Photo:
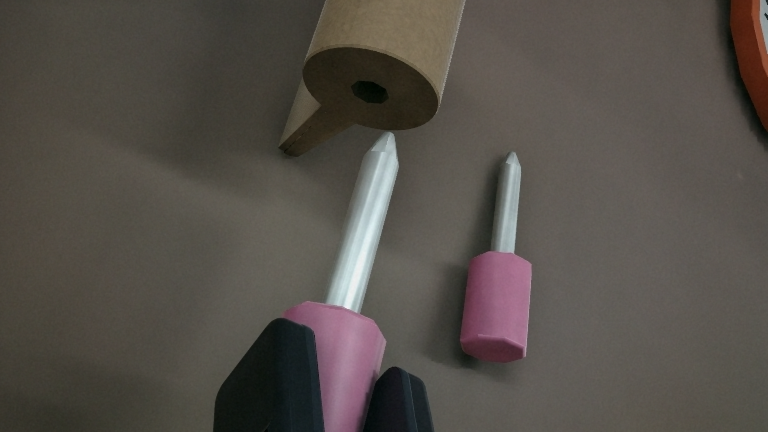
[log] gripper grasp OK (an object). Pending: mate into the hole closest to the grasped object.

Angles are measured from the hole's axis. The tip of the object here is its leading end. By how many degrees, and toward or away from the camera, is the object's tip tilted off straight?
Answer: 5 degrees, away from the camera.

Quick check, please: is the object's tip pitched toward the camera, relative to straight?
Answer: No

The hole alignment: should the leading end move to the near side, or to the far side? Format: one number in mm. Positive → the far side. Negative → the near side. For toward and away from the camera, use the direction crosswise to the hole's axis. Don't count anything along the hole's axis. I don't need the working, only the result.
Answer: -0.1

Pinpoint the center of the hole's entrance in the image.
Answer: (369, 92)

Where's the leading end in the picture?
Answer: (388, 134)

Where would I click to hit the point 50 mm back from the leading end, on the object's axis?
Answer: (324, 361)

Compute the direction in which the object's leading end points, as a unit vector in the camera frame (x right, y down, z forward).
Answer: [0.23, -0.86, 0.46]

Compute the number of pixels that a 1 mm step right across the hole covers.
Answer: 4.7

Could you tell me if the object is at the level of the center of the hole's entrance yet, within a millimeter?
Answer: No

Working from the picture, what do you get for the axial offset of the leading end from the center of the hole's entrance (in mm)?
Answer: 8.4 mm

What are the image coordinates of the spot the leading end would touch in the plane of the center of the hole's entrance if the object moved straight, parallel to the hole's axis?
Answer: (398, 101)
